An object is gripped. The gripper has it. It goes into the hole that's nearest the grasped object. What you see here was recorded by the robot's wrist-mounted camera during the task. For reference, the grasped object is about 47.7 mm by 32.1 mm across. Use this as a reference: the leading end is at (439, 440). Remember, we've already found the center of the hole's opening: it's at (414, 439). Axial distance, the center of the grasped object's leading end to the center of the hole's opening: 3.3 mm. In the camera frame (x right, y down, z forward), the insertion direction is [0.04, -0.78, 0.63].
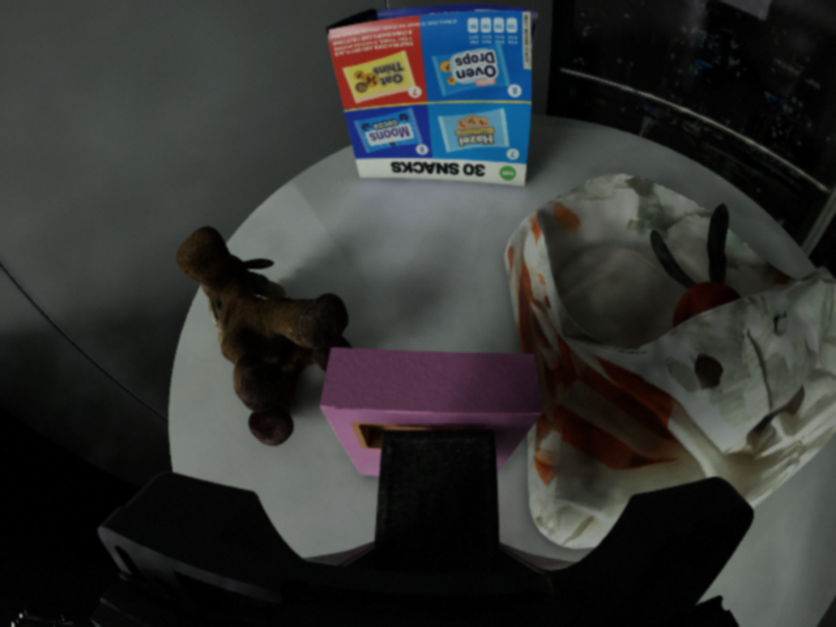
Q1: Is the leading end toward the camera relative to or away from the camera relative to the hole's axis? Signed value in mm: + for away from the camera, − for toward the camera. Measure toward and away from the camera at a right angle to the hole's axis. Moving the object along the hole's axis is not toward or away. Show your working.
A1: Leading end at (439, 440), hole at (414, 439)
Gap along the axis ≈ 3.3 mm
Pushed straight in, it lands at (439, 433)
Its miss has a component of 7.1 px toward the camera
Scale that way ≈ 0.69 px/mm
Offset = 7.1 / 0.69 = 10.3 mm
Answer: -10.3
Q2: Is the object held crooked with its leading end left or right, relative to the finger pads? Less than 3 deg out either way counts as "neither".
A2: neither
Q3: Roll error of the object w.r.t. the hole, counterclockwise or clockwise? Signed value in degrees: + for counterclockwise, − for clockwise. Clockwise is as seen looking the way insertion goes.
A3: 5
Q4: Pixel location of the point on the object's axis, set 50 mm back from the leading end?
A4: (437, 549)
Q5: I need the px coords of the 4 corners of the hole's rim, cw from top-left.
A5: (357, 424), (471, 428), (463, 451), (367, 447)
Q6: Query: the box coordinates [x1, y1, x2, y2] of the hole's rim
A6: [357, 424, 471, 451]
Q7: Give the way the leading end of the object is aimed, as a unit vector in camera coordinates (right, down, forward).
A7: [0.03, -0.78, 0.62]
